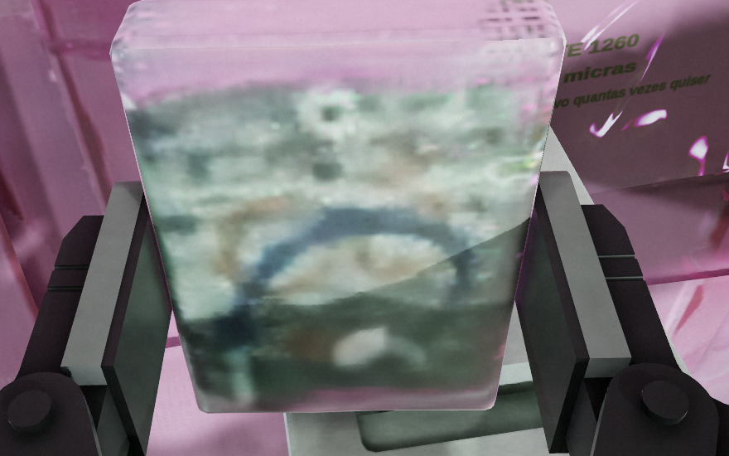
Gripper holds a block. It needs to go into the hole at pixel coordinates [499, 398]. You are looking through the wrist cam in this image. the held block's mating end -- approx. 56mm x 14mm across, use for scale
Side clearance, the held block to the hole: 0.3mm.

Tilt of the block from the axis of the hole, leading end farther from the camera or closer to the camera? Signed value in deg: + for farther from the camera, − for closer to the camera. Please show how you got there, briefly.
If it were straight, the block would be seen about 33° from end-on
It's seen about 34° from end-on
Its back end leans 34 - 33 = 1° farther from the camera, so its leading end points closer to the camera
=> -1
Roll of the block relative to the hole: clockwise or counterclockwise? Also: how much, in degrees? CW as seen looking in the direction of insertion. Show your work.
Across its leading end, its midline runs from [202, 387] to [489, 383]
Matched to the hole, that would run from [201, 406] to [484, 365]
So it's rolled about 9° clockwise
=> Clockwise, 9°
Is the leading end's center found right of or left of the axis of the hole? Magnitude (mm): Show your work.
Leading end at [345, 385], hole at [499, 398]
Gap along the axis ≈ 4.3 mm
Pushed straight in, it lands at [345, 398]
Its miss has a component of 153.3 px left
Scale that way ≈ 5.17 px/mm
Offset = 153.3 / 5.17 = 29.7 mm
=> Left, 29.7 mm
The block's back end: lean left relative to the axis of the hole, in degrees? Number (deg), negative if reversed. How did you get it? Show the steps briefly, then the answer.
Leading end at [345, 385]
50 mm back along its center line: [340, 194]
If it were straight, that would be at [344, 198]
The difference has a component of 5.2 px left
At about 6.56 px/mm, that's 5.2 / 6.56 = 0.8 mm
Its back end leans asin(0.8 / 50) = 1° that way, so its leading end points right
=> 1
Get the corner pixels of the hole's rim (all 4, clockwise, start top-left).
[349, 387], [622, 348], [654, 410], [363, 454]
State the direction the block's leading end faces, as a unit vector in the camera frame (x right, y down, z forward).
[0.04, 0.74, 0.67]
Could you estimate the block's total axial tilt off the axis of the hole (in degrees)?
1°
